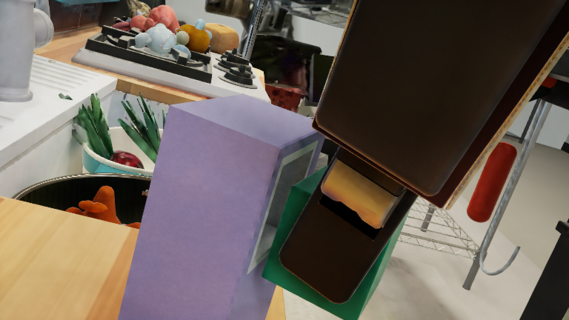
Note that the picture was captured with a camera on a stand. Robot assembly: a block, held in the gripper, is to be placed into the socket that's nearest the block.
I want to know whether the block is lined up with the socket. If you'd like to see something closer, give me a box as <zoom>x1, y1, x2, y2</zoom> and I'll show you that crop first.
<zoom>180, 90, 410, 320</zoom>
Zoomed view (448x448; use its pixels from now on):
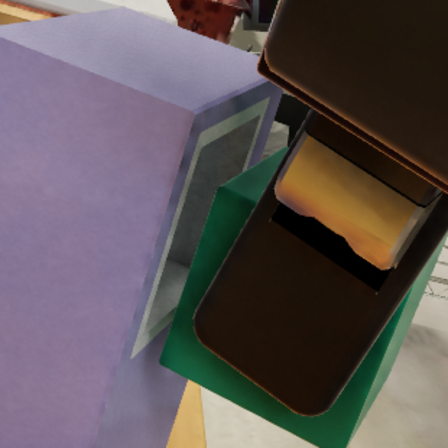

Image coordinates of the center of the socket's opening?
(205, 219)

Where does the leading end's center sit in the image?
(223, 248)

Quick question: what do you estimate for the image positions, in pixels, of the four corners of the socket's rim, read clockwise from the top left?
(201, 147), (261, 114), (208, 276), (141, 337)

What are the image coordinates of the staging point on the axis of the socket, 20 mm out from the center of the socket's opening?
(326, 269)

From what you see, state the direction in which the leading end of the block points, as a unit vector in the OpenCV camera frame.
[-0.87, -0.39, 0.29]

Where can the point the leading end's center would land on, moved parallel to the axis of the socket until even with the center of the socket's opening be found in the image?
(198, 238)

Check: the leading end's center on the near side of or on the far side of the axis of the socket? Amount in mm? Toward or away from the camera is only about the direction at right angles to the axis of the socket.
1.1 mm to the far side

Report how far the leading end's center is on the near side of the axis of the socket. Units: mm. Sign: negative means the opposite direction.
-1.1

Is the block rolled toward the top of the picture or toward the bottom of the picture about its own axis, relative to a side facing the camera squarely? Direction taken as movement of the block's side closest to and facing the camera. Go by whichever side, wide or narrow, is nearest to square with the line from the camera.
down

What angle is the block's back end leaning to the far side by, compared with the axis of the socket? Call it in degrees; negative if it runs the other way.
-2

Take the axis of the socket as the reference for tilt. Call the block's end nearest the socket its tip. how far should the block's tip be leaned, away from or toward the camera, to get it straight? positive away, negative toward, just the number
-2°

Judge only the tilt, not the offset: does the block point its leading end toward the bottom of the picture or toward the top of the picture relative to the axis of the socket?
up

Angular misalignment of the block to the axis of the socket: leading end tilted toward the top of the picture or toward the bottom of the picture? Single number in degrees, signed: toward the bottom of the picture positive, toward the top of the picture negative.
-3

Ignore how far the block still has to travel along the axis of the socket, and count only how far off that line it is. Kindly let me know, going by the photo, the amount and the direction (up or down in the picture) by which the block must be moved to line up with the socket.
Up, 3.1 mm

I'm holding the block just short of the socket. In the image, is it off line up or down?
down

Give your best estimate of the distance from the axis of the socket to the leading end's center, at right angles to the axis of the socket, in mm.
3.3
